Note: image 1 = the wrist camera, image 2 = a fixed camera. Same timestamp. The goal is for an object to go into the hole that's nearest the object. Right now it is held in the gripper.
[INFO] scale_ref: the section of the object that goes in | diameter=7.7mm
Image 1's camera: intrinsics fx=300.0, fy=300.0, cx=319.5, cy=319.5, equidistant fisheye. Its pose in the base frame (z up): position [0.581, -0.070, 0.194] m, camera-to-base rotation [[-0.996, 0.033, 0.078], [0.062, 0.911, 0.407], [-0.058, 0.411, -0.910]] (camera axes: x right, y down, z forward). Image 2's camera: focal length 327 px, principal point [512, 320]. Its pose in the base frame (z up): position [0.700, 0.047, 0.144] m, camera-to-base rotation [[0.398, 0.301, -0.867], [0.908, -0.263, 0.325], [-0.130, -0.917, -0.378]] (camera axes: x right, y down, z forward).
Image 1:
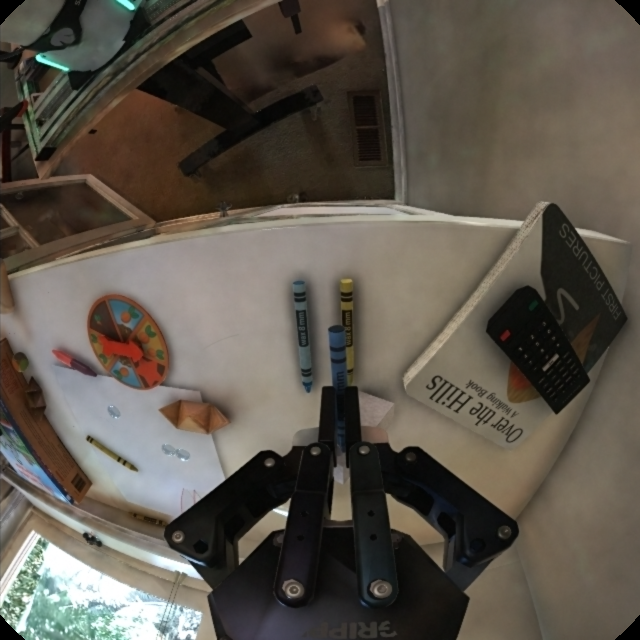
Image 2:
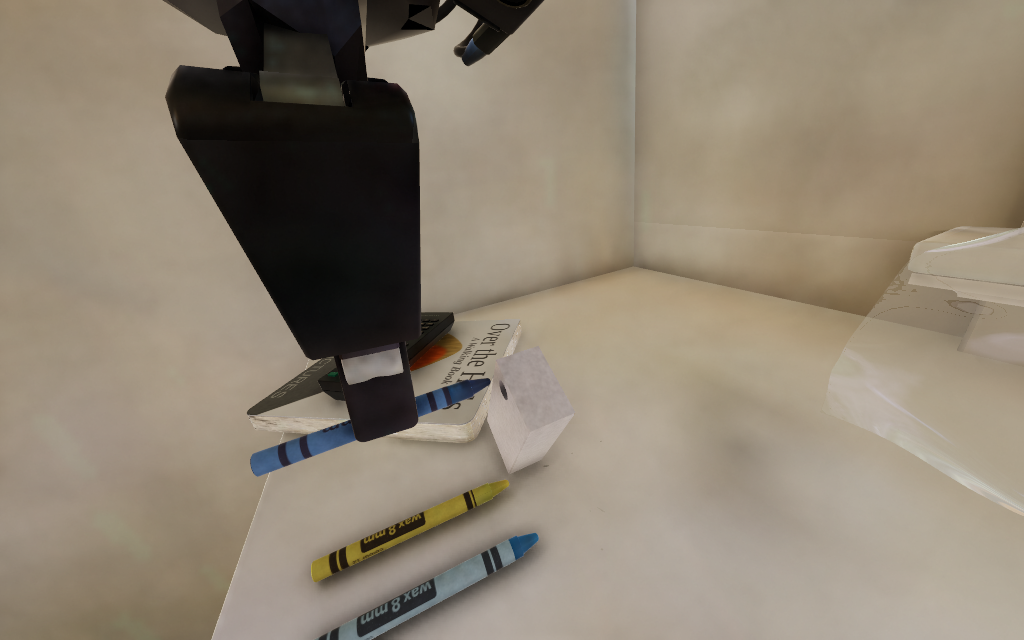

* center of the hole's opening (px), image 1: [337, 451]
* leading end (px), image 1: [343, 451]
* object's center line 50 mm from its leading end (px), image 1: [340, 390]
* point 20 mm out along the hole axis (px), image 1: [336, 429]
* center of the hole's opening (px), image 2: [503, 390]
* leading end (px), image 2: [490, 380]
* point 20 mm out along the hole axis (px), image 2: [458, 406]
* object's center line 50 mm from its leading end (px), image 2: [367, 424]
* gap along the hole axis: 4 mm
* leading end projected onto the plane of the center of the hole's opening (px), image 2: [498, 377]
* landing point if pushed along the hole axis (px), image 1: [343, 455]
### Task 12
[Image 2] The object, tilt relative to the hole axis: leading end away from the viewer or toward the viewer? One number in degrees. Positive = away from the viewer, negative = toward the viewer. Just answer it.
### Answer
+1
